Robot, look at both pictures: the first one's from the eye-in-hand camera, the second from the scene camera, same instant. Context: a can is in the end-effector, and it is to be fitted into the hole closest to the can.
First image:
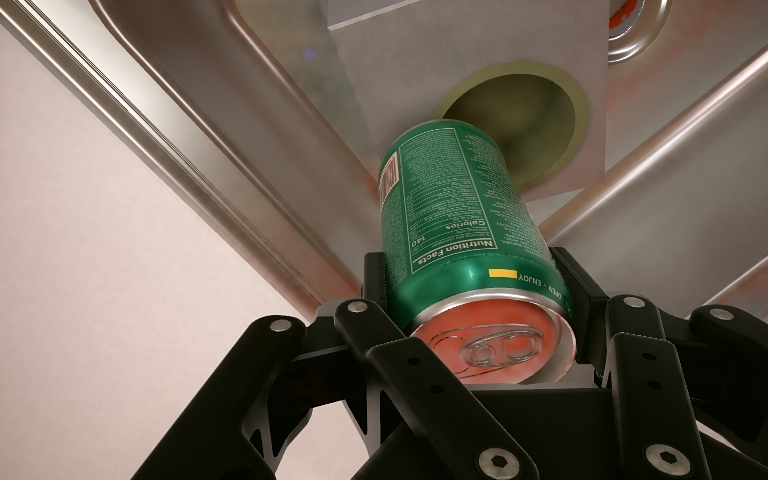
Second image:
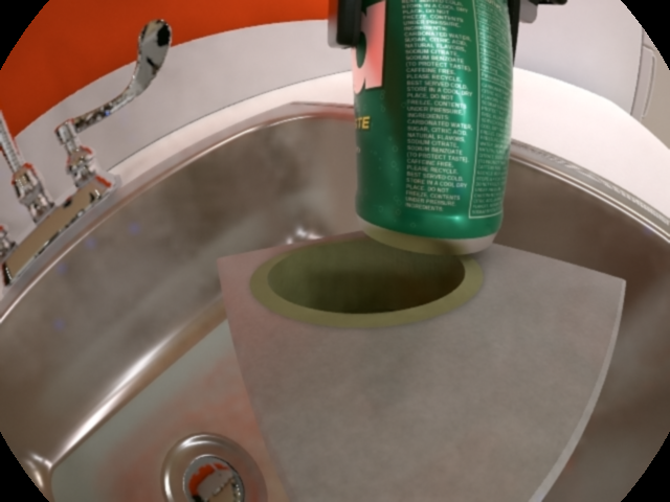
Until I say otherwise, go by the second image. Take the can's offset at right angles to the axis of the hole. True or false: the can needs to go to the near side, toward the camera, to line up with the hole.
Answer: True
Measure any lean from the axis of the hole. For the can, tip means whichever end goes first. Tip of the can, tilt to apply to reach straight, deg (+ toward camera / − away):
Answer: 8°
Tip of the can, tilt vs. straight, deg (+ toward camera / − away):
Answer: -8°
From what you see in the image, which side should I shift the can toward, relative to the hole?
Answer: The left
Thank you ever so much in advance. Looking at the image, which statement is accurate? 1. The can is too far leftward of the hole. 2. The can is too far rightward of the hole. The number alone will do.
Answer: 2
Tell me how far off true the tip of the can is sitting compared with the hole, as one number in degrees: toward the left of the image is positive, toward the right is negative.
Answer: 5°
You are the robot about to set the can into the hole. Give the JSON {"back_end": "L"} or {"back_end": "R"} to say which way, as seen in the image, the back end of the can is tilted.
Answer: {"back_end": "R"}
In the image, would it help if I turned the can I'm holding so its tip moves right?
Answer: Yes
